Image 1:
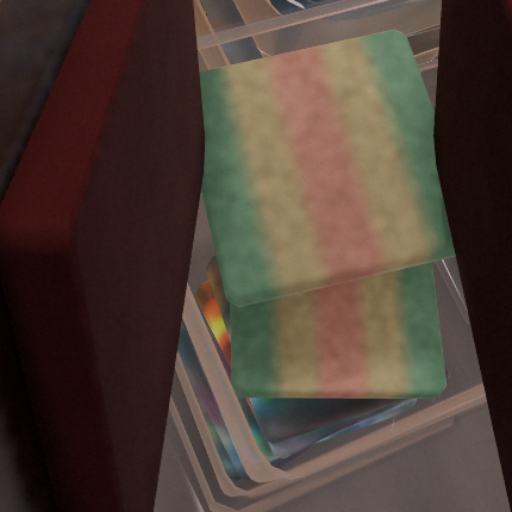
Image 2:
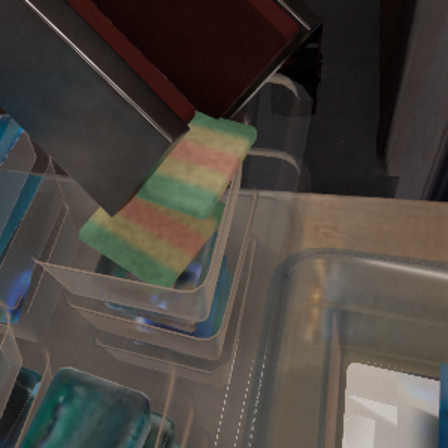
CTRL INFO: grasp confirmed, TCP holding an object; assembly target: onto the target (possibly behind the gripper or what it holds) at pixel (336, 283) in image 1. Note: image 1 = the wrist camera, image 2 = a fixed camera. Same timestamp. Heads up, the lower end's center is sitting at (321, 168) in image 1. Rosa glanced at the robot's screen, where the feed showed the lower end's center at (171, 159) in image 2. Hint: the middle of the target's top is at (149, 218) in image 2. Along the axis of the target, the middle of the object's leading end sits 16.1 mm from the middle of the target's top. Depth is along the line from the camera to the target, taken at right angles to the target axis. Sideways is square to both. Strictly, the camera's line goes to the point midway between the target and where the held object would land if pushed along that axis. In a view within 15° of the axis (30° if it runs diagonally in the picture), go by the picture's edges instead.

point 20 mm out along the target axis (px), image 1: (392, 199)
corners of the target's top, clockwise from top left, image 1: (229, 180), (426, 188), (451, 394), (233, 393)
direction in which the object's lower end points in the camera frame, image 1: [0.04, 0.48, 0.88]
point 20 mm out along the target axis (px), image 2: (127, 154)
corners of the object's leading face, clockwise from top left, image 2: (143, 107), (257, 139), (206, 224), (83, 179)
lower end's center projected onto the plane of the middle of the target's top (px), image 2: (184, 211)
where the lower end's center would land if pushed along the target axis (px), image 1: (287, 239)
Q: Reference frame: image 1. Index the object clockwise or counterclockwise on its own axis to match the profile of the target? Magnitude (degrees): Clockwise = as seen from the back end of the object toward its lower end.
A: clockwise, 11°
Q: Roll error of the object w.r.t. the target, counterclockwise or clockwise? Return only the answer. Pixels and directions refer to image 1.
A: counterclockwise
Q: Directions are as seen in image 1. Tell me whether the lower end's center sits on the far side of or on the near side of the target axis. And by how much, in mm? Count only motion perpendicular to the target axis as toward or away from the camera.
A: far side, 1 mm
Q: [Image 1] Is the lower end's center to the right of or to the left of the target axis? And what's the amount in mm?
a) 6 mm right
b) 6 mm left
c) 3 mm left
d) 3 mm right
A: b
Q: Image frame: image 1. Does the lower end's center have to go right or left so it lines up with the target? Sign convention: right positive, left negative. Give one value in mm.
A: 6
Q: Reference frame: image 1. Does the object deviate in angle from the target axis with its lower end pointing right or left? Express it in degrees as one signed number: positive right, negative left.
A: 11
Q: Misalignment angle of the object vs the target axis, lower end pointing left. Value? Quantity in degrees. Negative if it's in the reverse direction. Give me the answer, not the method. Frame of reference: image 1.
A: -11
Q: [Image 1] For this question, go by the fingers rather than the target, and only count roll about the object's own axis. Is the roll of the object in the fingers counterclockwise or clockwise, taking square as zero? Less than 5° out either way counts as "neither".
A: counterclockwise
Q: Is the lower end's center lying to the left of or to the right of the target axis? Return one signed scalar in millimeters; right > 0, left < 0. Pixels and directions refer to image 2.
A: 7
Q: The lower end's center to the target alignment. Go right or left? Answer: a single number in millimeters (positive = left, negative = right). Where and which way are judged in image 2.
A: 7
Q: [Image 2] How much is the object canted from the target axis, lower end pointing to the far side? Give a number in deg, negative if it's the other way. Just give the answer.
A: -6
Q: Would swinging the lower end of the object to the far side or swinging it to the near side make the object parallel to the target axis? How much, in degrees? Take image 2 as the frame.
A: far side, 6°
